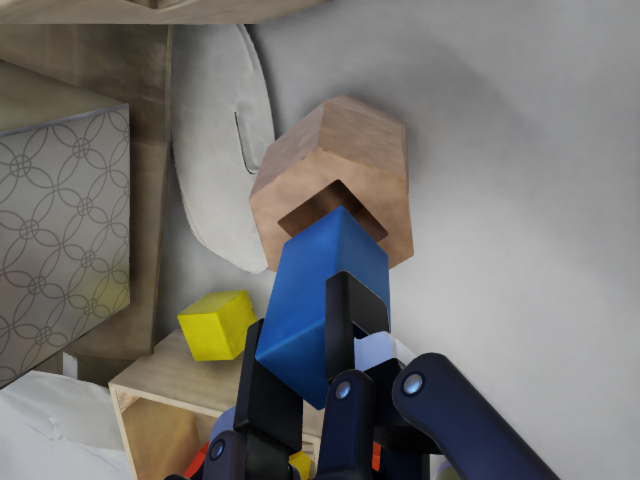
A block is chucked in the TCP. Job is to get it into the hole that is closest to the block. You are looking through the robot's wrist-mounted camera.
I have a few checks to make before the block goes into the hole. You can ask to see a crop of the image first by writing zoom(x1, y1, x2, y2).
zoom(210, 90, 460, 340)
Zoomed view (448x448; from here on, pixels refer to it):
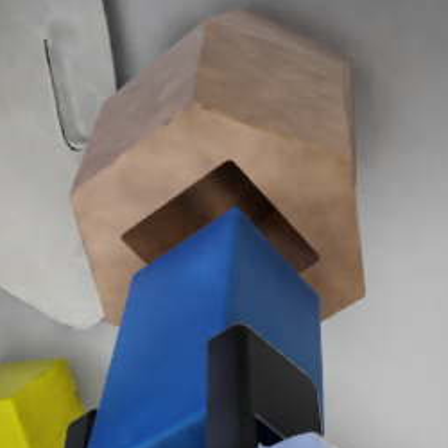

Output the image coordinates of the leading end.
(226, 286)

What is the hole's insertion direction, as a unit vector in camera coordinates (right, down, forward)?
[0.07, -0.56, 0.82]

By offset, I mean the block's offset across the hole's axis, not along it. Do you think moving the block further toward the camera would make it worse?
No

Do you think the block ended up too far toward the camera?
No

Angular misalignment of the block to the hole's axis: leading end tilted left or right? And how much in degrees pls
0.5° right
